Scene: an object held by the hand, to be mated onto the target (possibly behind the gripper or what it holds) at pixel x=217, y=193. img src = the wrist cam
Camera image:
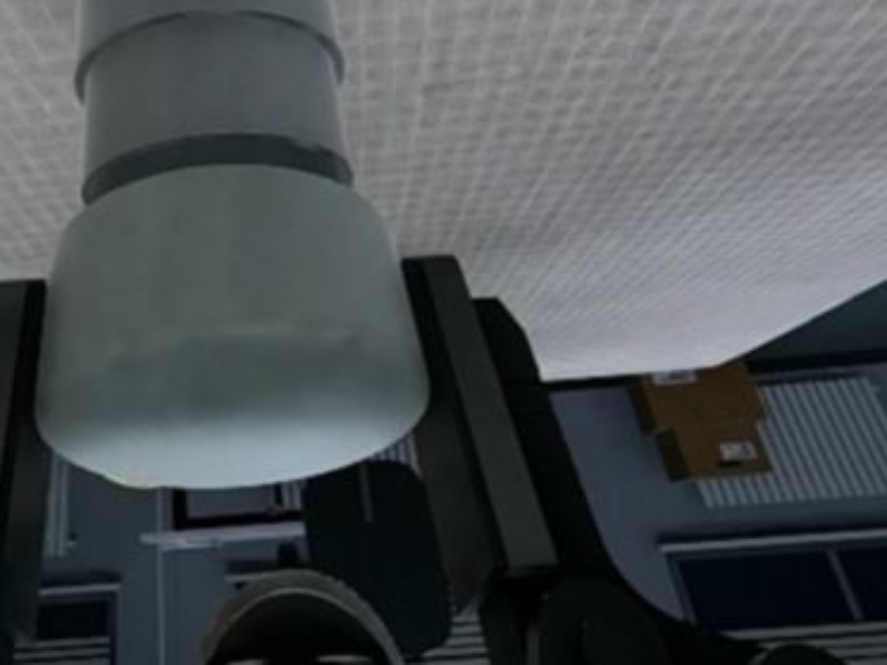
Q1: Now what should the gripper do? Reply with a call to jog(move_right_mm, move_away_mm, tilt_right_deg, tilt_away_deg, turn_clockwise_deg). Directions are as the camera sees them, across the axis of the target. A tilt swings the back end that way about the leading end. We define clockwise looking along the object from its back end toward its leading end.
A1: jog(0.0, 4.6, 0, 12, 0)
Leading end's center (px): (222, 266)
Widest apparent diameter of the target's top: 272 px
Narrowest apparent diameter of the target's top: 104 px
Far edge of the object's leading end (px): (228, 343)
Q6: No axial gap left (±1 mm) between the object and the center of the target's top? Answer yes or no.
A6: No
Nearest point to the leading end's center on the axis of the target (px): (223, 275)
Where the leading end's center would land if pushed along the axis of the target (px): (217, 183)
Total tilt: 12 degrees
